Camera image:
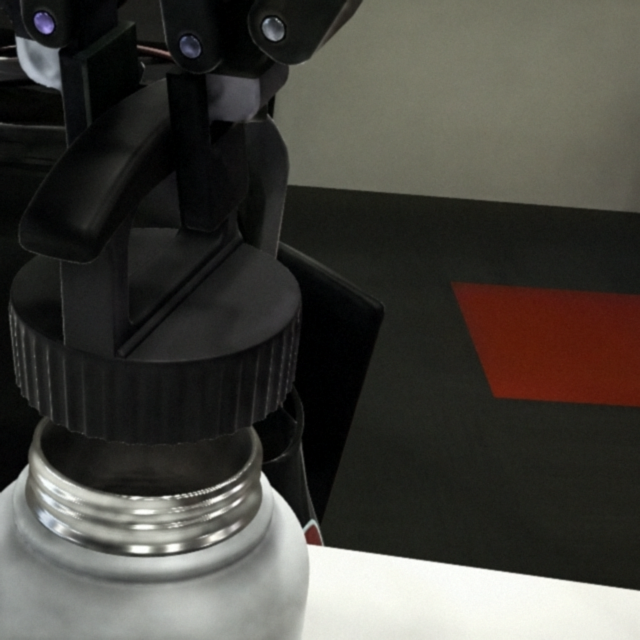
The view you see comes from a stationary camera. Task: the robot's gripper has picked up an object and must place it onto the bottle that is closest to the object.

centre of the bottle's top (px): (147, 436)
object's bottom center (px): (157, 367)
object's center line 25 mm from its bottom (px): (158, 277)
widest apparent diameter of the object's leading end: 279 px
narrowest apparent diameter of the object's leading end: 144 px
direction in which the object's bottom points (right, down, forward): [-0.07, 0.87, 0.48]
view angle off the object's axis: 59°

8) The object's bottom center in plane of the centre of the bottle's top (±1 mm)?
no
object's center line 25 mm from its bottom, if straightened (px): (161, 274)
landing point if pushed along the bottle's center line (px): (153, 441)

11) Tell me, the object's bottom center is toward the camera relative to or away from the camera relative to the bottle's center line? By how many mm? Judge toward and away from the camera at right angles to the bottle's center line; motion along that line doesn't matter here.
toward, 2.3 mm

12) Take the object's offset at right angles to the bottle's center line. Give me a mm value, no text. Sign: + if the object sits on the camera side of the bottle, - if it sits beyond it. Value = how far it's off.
2.3

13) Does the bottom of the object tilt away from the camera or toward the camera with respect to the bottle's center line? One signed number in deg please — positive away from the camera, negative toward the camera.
4

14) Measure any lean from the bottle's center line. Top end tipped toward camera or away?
toward

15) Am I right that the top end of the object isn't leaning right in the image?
Yes
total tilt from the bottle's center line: 4°
